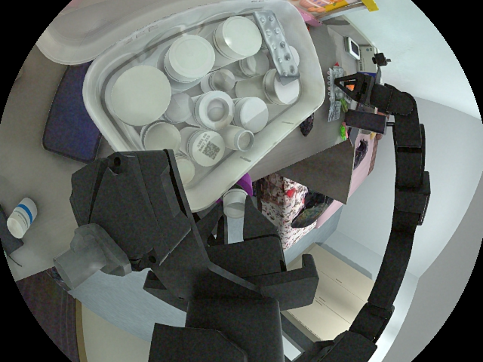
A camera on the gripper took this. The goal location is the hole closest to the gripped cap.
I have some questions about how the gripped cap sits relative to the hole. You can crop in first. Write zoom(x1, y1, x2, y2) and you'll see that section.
zoom(180, 140, 280, 240)
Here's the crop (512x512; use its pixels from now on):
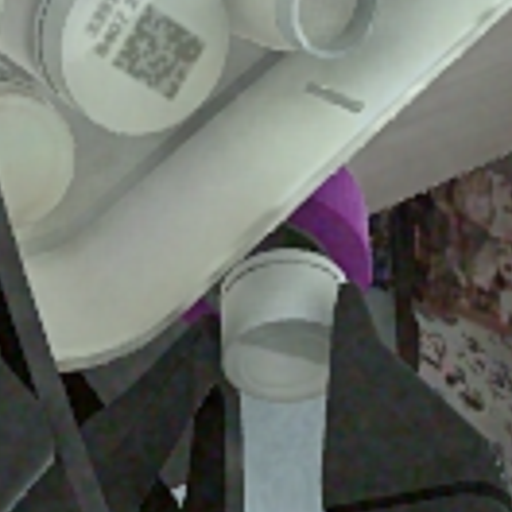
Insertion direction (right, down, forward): [-0.01, -0.58, 0.82]
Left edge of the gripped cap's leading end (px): (220, 296)
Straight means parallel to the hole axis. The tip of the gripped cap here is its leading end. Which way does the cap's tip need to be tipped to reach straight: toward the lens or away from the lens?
Away from the lens, by 5°.
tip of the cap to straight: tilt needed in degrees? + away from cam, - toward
+5°
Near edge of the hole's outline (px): (265, 223)
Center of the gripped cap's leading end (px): (284, 296)
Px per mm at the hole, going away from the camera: 3.7
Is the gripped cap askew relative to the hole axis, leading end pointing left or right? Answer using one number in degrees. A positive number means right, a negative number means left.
-4
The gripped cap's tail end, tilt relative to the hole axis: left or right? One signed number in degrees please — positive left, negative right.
-4
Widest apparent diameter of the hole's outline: 130 px
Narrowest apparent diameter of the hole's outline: 100 px
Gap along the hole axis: 6.5 mm
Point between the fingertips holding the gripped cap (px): (286, 321)
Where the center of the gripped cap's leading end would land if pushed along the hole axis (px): (285, 276)
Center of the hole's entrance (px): (263, 275)
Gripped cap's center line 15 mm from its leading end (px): (288, 352)
